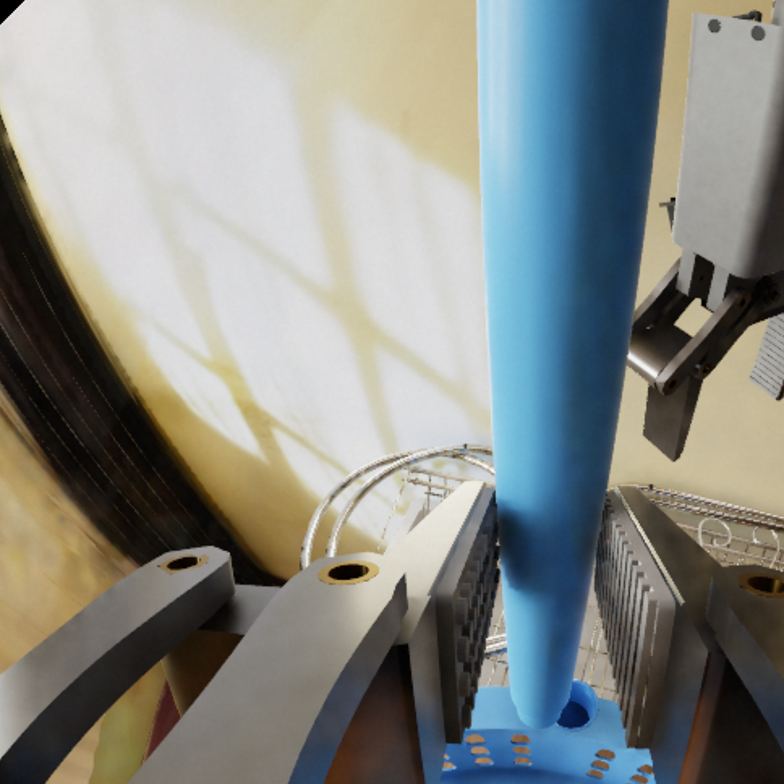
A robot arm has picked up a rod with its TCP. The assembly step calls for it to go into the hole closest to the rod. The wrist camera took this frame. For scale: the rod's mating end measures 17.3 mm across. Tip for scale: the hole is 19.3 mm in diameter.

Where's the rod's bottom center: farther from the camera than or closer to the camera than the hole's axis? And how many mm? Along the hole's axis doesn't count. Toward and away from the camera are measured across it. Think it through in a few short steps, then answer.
Bottom at x=539, y=708, hole at x=571, y=705
Gap along the axis ≈ 7.3 mm
Pushed straight in, it lands at x=539, y=713
Its miss has a component of 11.1 px closer to the camera
Scale that way ≈ 2.37 px/mm
Offset = 11.1 / 2.37 = 4.7 mm
Answer: closer, 4.7 mm
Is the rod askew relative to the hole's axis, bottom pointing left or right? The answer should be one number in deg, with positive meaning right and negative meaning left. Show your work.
Bottom at x=539, y=708
50 mm back along its center line: x=542, y=650
If it were straight, that would be at x=538, y=664
The difference has a component of 2.3 px right
At about 3.33 px/mm, that's 2.3 / 3.33 = 0.7 mm
Its tail end leans asin(0.7 / 50) = 1° that way, so its bottom points left
Answer: -1
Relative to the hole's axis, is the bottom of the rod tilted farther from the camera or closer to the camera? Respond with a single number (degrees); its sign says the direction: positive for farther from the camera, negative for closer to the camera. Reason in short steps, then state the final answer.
If it were straight, the rod would be seen about 15° from end-on
It's seen about 21° from end-on
Its tail end leans 21 - 15 = 6° farther from the camera, so its bottom points closer to the camera
Answer: -6
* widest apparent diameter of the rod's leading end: 45 px
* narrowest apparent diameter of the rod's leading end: 41 px
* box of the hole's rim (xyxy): [547, 682, 595, 728]
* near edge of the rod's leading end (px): x=537, y=729
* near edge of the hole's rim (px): x=569, y=728
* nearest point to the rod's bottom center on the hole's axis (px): x=572, y=700
